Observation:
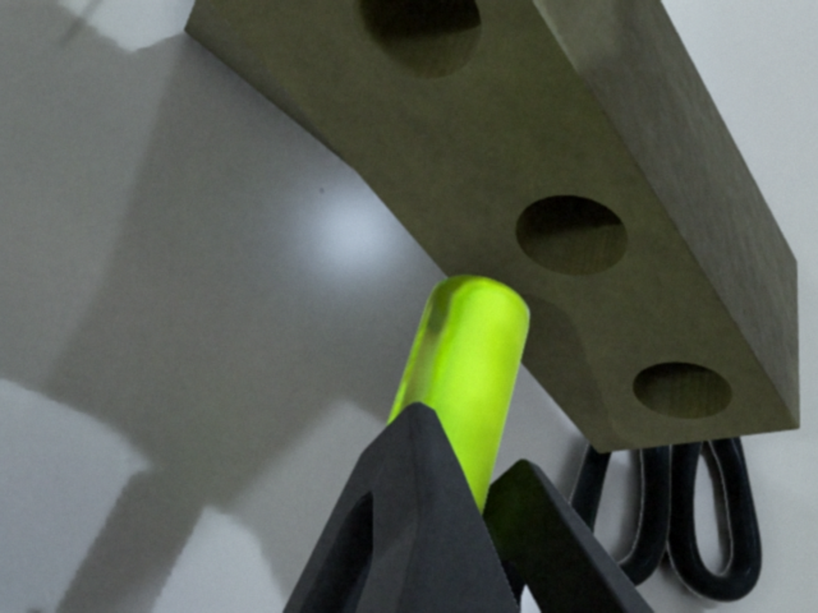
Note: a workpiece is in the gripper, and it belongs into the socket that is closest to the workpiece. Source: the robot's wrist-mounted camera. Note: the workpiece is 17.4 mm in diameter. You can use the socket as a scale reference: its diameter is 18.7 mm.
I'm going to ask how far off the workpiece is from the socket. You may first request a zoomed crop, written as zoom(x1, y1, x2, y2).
zoom(300, 60, 700, 460)
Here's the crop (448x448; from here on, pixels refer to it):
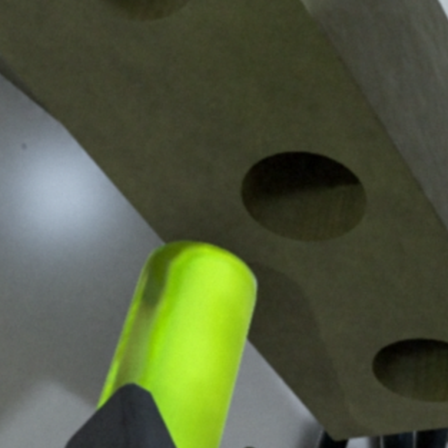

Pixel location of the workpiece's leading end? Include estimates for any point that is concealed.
(202, 271)

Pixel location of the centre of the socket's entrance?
(302, 198)

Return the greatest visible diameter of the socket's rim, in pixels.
127

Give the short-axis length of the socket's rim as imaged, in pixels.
89

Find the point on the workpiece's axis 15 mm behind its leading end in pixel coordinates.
(177, 357)

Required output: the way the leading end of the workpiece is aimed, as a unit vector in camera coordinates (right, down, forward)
[0.28, -0.82, 0.50]

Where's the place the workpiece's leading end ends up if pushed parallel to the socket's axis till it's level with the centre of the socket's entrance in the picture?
(218, 217)

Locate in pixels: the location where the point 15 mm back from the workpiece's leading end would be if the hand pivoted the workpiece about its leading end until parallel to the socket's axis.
(179, 350)

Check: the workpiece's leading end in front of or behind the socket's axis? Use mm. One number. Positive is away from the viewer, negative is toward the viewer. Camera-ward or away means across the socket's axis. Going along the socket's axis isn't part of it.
+8.4

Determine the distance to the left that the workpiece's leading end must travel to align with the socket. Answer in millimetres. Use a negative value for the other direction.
-11.8

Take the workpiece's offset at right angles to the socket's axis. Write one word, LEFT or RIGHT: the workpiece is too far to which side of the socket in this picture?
LEFT

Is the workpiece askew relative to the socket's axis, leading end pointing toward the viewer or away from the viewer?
Toward

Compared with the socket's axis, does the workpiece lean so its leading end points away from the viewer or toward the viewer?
Toward
